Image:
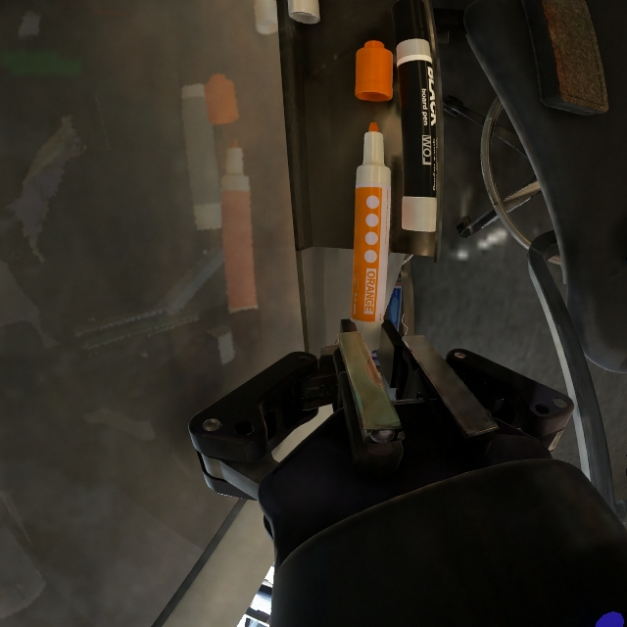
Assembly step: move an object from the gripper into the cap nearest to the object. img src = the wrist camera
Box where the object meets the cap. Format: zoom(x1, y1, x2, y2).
zoom(310, 90, 430, 210)
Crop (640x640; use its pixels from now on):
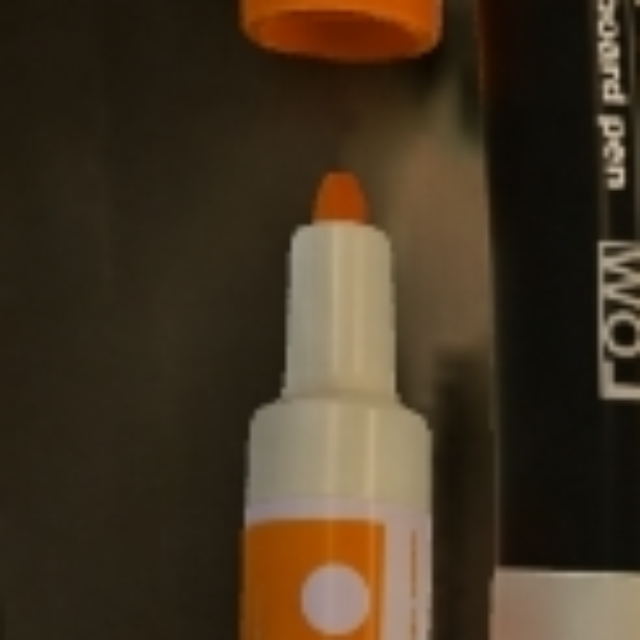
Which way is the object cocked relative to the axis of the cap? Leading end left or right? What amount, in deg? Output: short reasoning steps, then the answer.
Leading end at (340, 175)
30 mm back along its center line: (338, 472)
If it were straight, that would be at (327, 477)
The difference has a component of 11.2 px right
At about 10.61 px/mm, that's 11.2 / 10.61 = 1.1 mm
Its back end leans asin(1.1 / 30) = 2° that way, so its leading end points left
So: left, 2 degrees
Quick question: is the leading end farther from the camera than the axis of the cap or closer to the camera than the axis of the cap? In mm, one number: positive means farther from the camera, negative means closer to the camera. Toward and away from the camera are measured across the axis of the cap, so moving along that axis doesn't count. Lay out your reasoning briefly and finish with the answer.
Leading end at (340, 175), cap at (339, 36)
Gap along the axis ≈ 12.4 mm
Pushed straight in, it lands at (344, 56)
Its miss has a component of 19.4 px farther from the camera
Scale that way ≈ 2.75 px/mm
Offset = 19.4 / 2.75 = 7.1 mm
So: 7.1
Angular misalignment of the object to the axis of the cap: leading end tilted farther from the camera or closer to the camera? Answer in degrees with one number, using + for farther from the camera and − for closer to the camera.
10
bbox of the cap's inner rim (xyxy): [264, 14, 415, 56]
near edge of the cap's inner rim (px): (340, 15)
